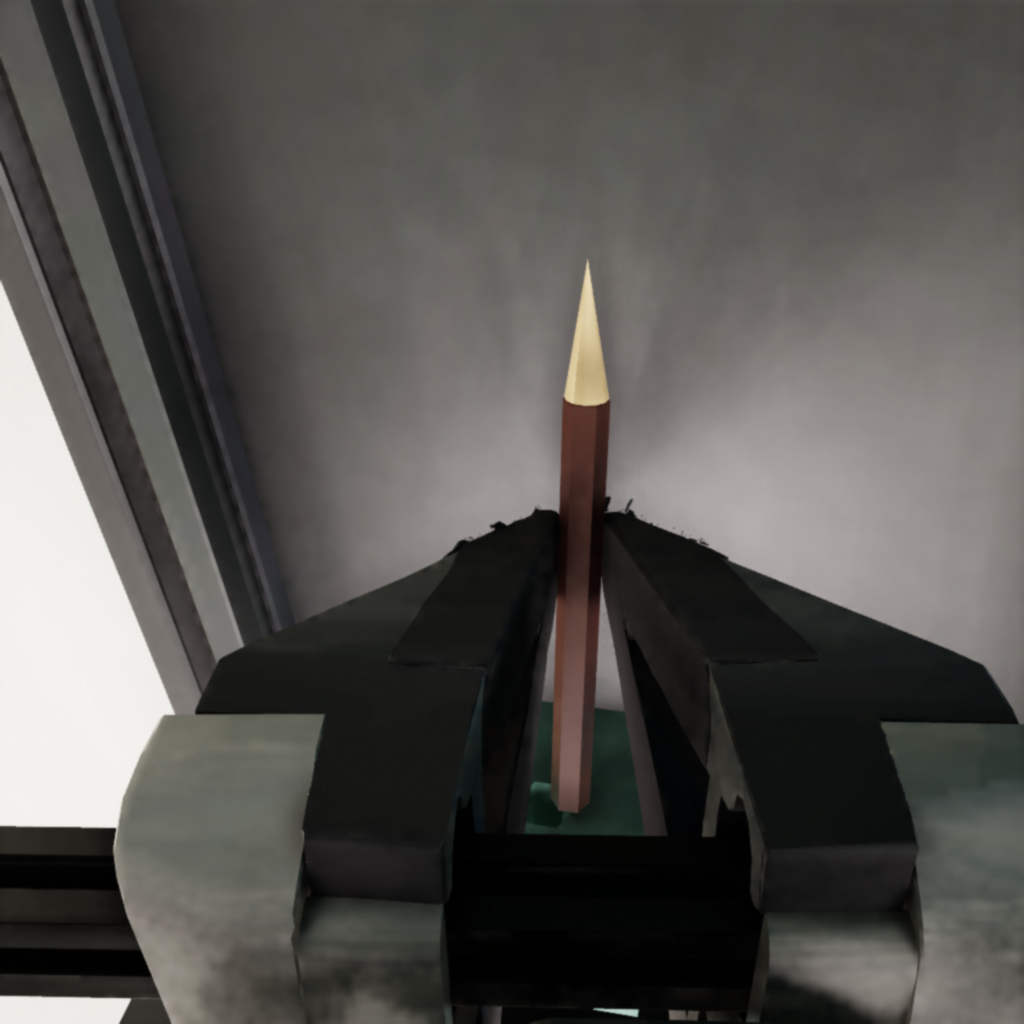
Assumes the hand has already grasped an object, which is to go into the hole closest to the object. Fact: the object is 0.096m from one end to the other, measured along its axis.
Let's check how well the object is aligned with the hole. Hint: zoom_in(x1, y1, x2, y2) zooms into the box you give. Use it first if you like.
zoom_in(450, 660, 670, 880)
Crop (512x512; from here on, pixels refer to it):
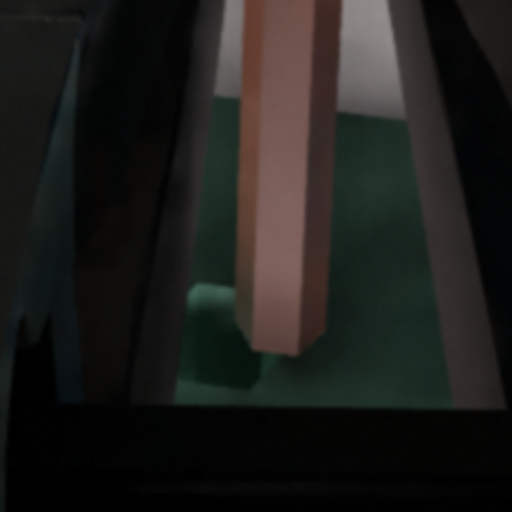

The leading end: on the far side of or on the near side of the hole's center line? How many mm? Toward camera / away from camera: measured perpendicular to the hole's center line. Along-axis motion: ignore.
Near side, 0.1 mm

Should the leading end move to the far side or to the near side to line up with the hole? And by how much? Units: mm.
Far side, 0.1 mm

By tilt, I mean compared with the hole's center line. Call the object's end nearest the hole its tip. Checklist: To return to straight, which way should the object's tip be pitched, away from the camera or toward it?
The tip should be pitched 8.3° away from the camera.
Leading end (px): (279, 328)
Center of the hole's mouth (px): (222, 335)
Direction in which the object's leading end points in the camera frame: [-0.01, 0.89, 0.45]
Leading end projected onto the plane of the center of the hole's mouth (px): (278, 340)
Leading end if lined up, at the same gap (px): (223, 323)
